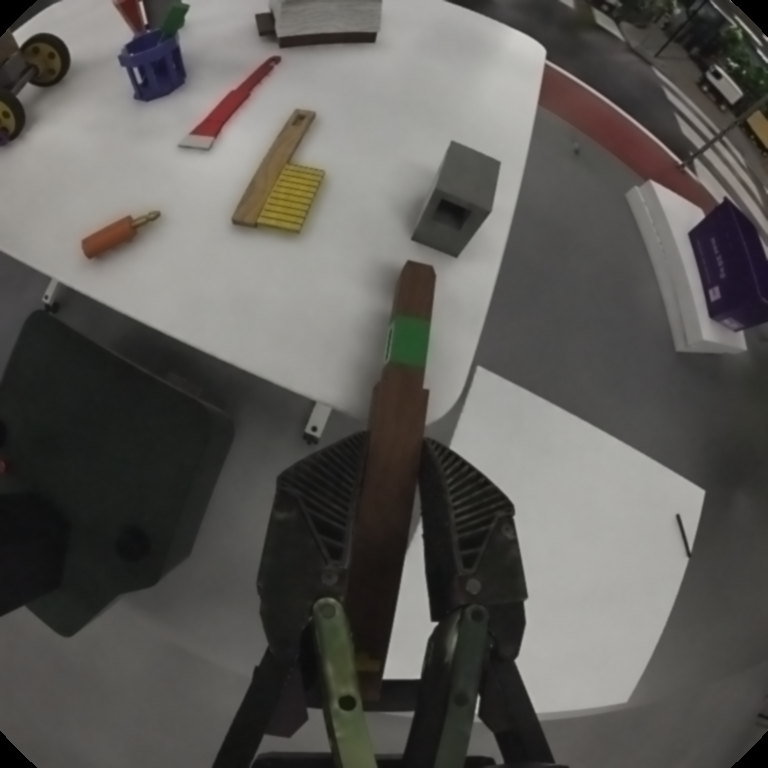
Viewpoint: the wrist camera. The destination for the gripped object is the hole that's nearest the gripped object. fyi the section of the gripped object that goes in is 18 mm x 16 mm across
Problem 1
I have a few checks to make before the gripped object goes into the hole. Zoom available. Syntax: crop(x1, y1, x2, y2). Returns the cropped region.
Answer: crop(330, 140, 560, 370)
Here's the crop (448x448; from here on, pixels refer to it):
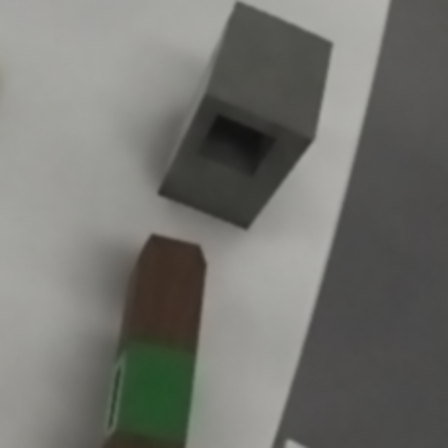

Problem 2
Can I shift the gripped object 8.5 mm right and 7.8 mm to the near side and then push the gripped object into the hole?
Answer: Not yet. Tilt the gripped object's back end 9° left, pivoting on its leading end. Then make that move, and slide it straight in.
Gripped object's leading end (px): (168, 252)
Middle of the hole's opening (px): (235, 146)
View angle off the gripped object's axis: 60°
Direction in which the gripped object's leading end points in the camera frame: [0.15, -0.97, 0.20]
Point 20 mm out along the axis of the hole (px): (219, 201)
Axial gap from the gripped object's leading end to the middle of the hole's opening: 34.4 mm
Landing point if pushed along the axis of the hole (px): (200, 154)
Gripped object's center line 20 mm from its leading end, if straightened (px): (147, 318)
